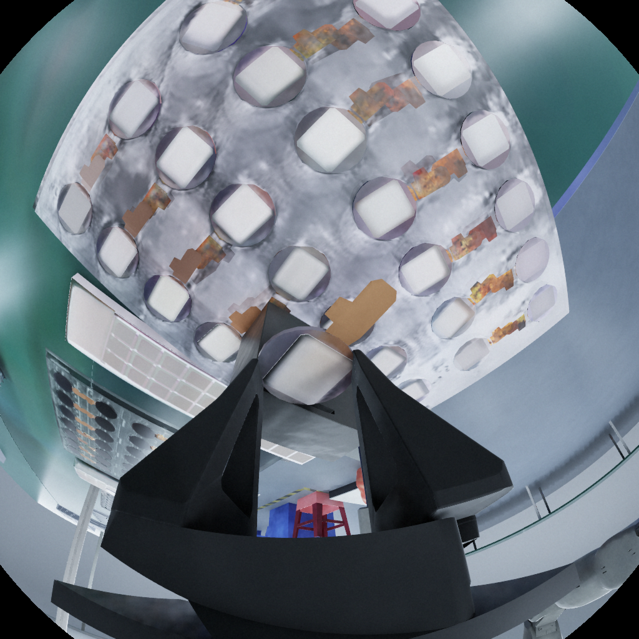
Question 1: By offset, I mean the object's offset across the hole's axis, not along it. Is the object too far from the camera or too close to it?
Too close to the camera, by 19.7 mm.
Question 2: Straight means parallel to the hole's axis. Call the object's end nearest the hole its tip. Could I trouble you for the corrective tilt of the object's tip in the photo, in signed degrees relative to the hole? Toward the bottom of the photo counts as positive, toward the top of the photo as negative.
-2.1°
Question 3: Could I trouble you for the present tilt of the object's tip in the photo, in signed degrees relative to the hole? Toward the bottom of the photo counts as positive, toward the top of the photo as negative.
+2.1°
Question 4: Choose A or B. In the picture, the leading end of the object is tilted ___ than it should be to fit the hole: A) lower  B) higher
A
